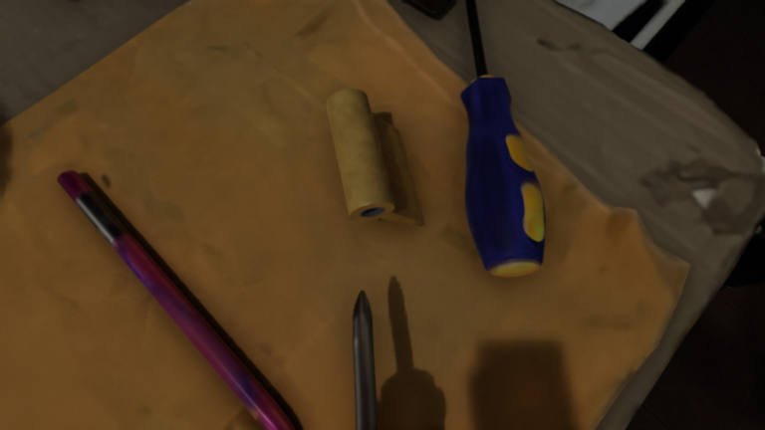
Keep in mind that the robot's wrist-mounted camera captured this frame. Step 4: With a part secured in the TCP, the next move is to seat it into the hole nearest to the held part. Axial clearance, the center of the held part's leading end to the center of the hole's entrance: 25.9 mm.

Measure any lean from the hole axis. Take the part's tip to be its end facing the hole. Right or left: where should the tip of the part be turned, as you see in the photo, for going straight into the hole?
left
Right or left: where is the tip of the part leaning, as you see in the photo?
right
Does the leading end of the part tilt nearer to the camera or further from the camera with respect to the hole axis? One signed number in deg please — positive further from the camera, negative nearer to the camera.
+11
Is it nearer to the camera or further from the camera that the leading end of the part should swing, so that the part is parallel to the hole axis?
nearer
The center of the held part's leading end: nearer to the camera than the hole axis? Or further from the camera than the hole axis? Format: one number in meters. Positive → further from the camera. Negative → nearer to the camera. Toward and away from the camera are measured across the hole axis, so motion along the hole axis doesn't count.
-0.005
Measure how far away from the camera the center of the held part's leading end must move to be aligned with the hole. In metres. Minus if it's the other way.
+0.005
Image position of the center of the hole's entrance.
[372, 212]
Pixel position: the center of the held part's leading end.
[362, 290]
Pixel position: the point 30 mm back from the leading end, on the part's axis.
[363, 399]
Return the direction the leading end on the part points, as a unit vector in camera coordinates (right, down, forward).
[-0.04, -0.86, 0.51]
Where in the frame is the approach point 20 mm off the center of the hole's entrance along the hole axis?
[385, 269]
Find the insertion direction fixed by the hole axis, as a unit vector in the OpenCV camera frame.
[-0.22, -0.92, 0.33]
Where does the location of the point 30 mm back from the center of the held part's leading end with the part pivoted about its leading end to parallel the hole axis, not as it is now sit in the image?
[383, 396]
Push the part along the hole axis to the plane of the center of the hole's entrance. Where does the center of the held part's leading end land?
[346, 212]
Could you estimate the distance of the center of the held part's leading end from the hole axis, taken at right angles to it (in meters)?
0.010 m
